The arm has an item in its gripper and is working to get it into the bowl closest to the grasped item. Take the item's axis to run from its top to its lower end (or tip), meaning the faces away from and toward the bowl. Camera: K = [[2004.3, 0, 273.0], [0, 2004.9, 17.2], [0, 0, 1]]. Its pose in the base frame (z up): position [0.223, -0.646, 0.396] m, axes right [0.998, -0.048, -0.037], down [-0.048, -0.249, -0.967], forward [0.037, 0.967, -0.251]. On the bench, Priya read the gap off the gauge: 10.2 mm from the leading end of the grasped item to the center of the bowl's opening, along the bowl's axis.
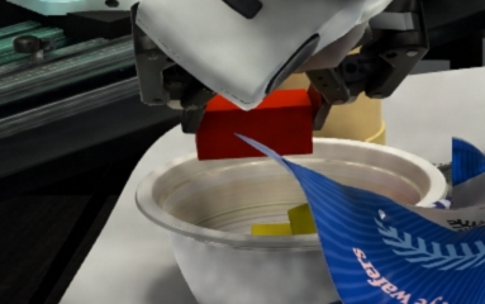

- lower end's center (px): (253, 148)
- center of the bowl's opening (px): (291, 185)
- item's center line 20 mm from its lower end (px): (252, 111)
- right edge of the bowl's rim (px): (430, 179)
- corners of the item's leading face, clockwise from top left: (195, 143), (307, 136), (313, 154), (198, 161)
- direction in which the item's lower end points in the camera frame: [0.03, 0.97, 0.26]
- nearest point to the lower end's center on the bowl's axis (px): (290, 166)
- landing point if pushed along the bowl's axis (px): (254, 167)
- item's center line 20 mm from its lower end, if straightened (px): (252, 111)

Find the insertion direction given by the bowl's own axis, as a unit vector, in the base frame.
[0.00, 0.00, -1.00]

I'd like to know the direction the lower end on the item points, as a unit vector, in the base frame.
[-0.01, 0.01, -1.00]

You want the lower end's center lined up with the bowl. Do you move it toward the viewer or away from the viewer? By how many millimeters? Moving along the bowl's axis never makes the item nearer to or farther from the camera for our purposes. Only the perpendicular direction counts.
toward, 30 mm

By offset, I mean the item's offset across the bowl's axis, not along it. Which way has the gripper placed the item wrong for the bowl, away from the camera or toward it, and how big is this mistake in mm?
Away from the camera, 30 mm.

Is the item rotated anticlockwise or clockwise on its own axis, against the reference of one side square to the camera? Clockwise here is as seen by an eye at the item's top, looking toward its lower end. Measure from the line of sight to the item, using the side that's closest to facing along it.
anticlockwise

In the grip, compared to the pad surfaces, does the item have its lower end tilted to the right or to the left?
right
